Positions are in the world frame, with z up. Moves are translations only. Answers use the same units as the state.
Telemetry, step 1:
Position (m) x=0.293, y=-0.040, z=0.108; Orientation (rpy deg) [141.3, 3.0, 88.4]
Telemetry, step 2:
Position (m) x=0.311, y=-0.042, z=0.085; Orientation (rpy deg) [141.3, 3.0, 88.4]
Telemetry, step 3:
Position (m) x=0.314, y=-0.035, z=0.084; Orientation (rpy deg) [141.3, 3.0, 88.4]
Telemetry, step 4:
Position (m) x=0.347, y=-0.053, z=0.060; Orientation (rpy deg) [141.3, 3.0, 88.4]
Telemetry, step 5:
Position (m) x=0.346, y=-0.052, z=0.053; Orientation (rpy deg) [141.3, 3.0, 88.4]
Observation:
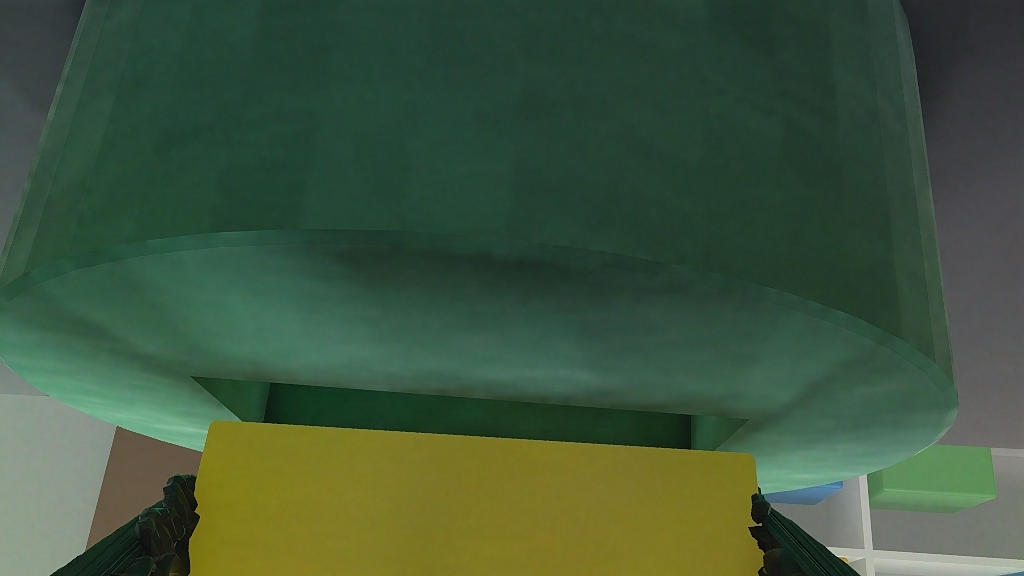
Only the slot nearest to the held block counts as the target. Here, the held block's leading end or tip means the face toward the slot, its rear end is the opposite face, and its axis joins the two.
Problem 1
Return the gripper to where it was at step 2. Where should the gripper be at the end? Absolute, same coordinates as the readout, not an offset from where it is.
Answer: x=0.311, y=-0.042, z=0.085

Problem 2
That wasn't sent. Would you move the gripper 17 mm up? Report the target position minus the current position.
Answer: x=0.000, y=0.000, z=0.017

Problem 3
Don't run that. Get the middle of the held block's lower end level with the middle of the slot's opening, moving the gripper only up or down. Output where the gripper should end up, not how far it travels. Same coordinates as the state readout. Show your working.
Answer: Now at x=0.346, y=-0.052, z=0.053
Move by x=0.000, y=0.000, z=-0.005
x: 0.346 + 0.000 = 0.346
y: -0.052 + 0.000 = -0.052
z: 0.053 - 0.005 = 0.048
=> x=0.346, y=-0.052, z=0.048
